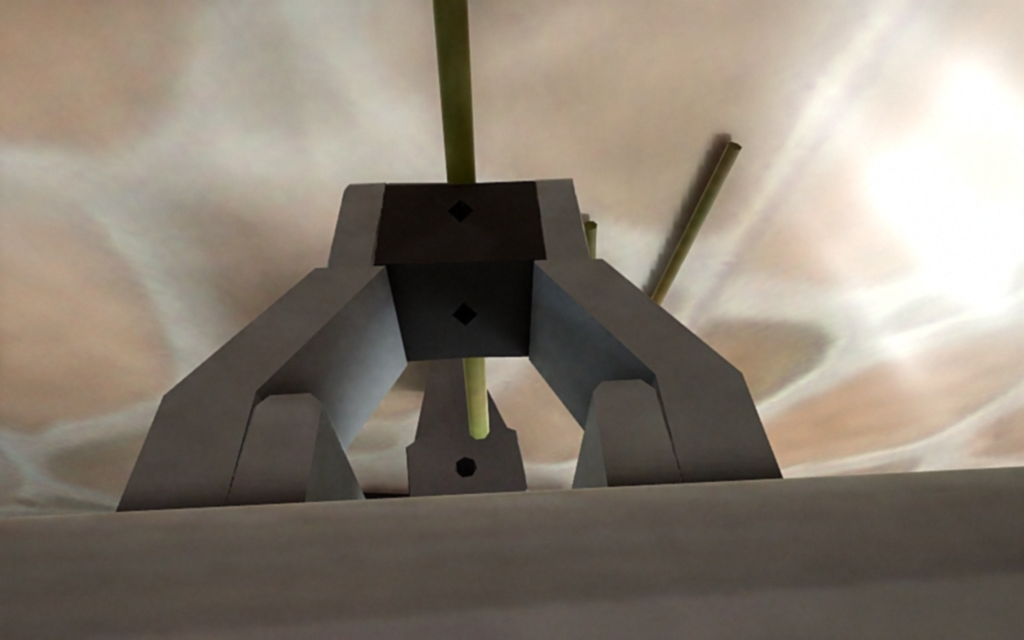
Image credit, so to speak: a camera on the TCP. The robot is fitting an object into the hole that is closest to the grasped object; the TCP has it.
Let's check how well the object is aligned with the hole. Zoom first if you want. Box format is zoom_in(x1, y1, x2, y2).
zoom_in(370, 300, 610, 540)
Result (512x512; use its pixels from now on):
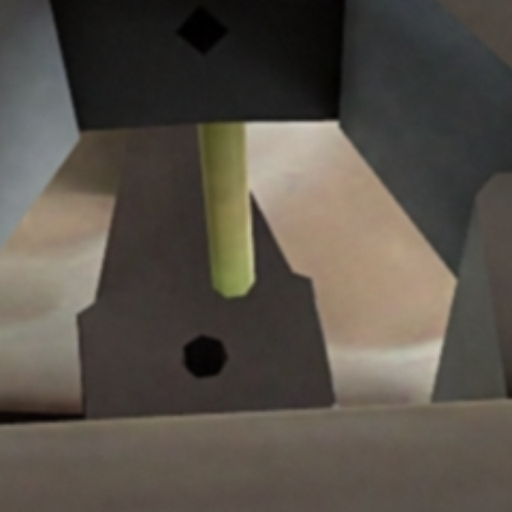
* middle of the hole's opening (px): [204, 356]
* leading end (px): [233, 280]
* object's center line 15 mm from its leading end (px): [226, 180]
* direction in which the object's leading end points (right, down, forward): [0.00, 0.71, 0.71]
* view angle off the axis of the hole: 26 degrees
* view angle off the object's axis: 34 degrees
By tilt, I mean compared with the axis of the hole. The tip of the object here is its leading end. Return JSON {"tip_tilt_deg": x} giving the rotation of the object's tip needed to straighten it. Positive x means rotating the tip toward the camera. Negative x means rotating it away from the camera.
{"tip_tilt_deg": -5}
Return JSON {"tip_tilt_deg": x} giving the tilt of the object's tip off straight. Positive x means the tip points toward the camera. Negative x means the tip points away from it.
{"tip_tilt_deg": 5}
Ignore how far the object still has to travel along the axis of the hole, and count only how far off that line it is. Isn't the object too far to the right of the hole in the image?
Yes
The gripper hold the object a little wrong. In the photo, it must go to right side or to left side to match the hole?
Left side
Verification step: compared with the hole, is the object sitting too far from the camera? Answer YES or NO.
NO
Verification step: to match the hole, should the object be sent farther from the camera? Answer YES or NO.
YES
